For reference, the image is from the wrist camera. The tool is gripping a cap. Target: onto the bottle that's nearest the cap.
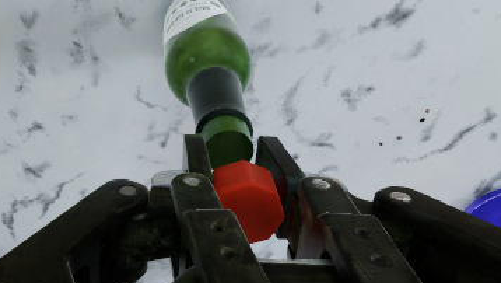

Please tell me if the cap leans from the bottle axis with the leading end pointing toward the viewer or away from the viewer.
away
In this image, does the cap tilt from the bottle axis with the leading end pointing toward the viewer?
no
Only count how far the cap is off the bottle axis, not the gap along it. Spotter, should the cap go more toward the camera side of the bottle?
No
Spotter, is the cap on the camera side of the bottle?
Yes
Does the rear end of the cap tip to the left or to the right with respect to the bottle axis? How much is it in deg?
2° right
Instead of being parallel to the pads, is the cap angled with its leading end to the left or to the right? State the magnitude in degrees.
0°
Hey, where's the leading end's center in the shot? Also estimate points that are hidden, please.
[238, 191]
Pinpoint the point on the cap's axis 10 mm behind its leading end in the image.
[244, 209]
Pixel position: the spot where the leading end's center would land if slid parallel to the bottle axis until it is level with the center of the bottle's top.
[227, 148]
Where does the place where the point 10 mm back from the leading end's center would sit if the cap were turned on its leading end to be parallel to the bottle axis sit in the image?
[243, 211]
